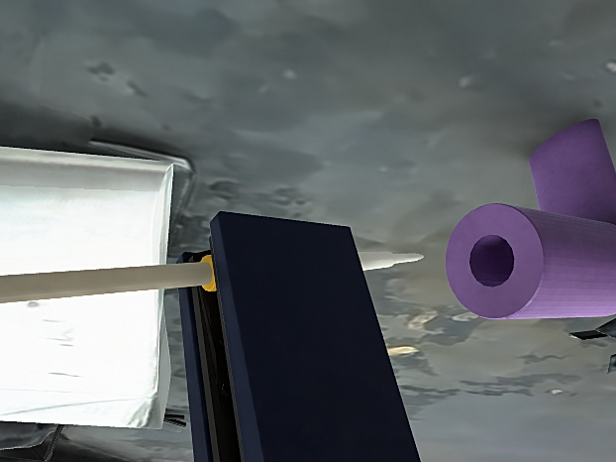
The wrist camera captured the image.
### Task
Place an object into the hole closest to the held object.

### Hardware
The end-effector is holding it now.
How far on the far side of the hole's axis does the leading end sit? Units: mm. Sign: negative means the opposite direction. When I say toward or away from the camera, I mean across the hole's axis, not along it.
4.9
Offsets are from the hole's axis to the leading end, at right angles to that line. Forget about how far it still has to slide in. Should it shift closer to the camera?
Yes
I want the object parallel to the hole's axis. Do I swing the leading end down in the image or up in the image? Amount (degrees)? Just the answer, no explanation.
Down, 6.0 deg
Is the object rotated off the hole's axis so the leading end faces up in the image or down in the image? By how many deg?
Up, 6.0 deg
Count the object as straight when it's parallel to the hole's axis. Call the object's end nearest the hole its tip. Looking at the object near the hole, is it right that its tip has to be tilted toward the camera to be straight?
No
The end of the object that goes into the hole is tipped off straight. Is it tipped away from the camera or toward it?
toward
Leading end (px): [422, 256]
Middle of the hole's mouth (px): [491, 260]
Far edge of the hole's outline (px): [469, 259]
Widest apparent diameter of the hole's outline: 52 px
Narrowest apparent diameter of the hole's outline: 44 px
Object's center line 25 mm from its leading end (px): [333, 263]
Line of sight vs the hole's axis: 33.9 deg
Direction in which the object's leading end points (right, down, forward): [0.78, -0.01, 0.63]
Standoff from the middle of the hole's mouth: 18.3 mm
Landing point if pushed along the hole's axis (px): [473, 260]
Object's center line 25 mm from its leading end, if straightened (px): [337, 250]
